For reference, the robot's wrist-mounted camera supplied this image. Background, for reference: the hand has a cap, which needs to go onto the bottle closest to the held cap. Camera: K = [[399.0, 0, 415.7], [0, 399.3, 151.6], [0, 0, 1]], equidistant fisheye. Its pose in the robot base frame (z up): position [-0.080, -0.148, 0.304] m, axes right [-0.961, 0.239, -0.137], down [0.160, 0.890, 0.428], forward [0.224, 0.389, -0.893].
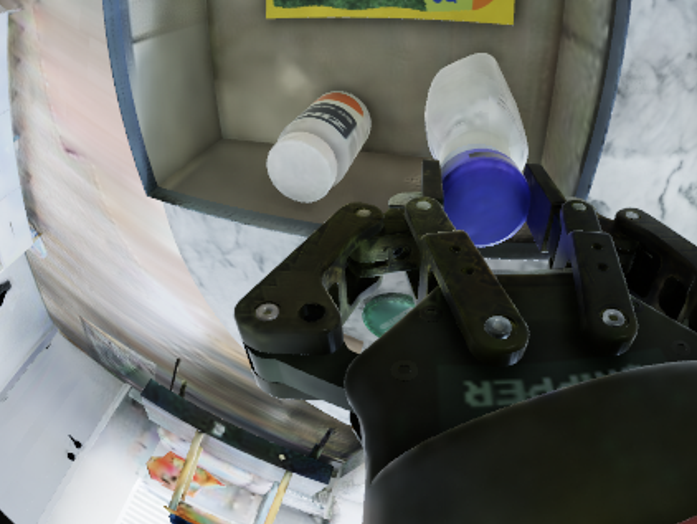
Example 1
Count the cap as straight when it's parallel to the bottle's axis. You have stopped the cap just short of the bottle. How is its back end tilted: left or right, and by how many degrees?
Right, 8°

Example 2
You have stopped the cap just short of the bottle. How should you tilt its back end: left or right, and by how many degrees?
Left, 8°

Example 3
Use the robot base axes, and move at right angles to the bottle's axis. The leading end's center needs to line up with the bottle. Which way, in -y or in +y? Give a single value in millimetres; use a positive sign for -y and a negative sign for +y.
-2.7

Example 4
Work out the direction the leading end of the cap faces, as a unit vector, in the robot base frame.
[0.16, 0.09, -0.98]

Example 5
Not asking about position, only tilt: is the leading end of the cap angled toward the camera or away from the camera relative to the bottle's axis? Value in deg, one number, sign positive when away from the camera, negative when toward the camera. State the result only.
+6

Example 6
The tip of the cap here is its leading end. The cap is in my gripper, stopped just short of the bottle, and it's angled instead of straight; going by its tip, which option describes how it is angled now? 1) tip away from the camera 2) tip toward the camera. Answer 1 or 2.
1

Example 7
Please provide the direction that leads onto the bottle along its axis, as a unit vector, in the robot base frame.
[0.00, 0.00, -1.00]

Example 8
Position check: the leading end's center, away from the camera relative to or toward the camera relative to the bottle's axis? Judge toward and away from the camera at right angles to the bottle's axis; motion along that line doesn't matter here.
Toward

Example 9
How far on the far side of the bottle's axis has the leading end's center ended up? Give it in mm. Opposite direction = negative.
-2.9

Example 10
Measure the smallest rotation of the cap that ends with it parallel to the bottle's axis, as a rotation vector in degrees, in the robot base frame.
[-5, 9, 0]

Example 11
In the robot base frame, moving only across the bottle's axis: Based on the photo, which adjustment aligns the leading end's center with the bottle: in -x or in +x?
+x

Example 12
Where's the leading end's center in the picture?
(478, 190)

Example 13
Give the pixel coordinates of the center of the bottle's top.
(476, 177)

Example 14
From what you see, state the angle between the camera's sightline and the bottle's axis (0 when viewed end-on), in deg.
29°

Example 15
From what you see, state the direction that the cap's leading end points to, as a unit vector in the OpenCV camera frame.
[0.01, -0.32, 0.95]

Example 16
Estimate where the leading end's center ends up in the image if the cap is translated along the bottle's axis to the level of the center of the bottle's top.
(478, 172)
